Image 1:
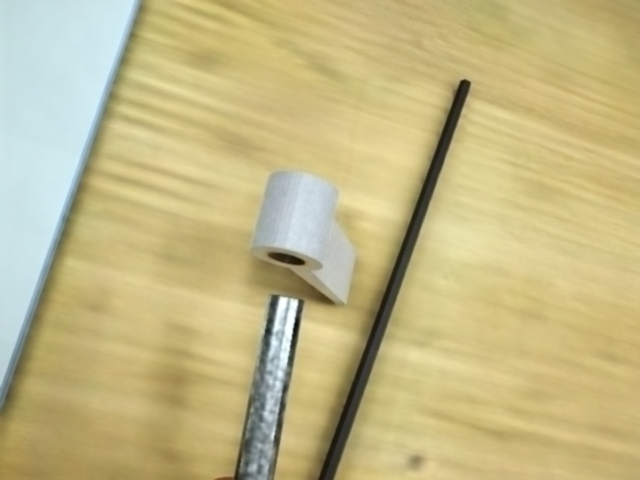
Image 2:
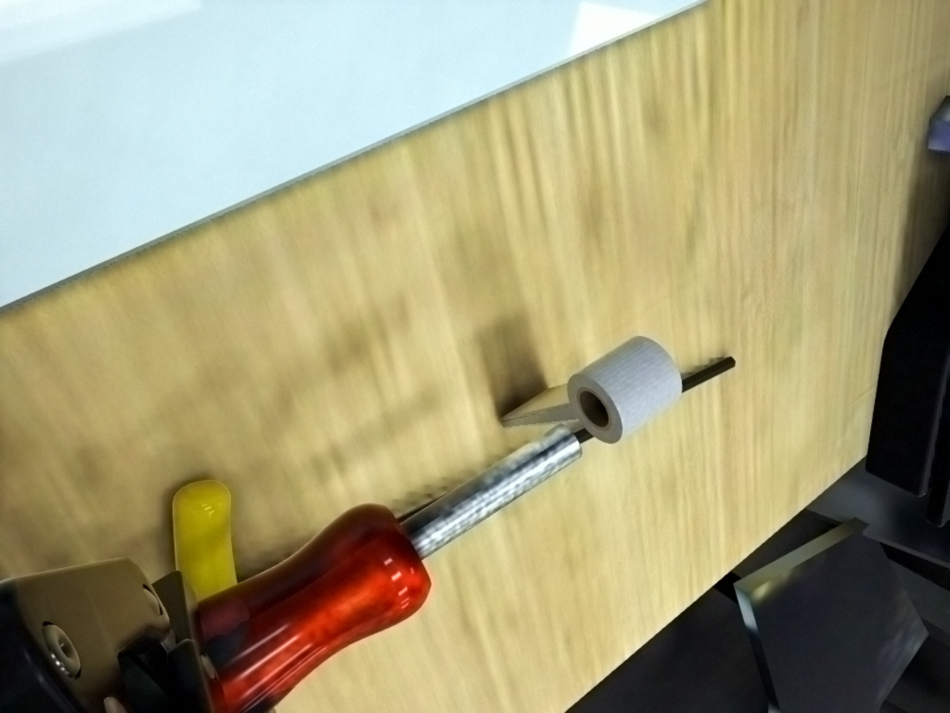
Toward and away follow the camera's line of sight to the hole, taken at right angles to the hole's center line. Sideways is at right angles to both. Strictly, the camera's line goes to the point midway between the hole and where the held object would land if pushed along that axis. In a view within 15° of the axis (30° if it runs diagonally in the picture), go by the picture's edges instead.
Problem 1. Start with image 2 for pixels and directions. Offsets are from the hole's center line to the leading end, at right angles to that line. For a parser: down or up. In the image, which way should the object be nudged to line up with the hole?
up
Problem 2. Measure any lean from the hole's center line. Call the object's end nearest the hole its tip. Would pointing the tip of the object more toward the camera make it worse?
Yes
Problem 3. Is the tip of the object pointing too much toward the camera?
Yes
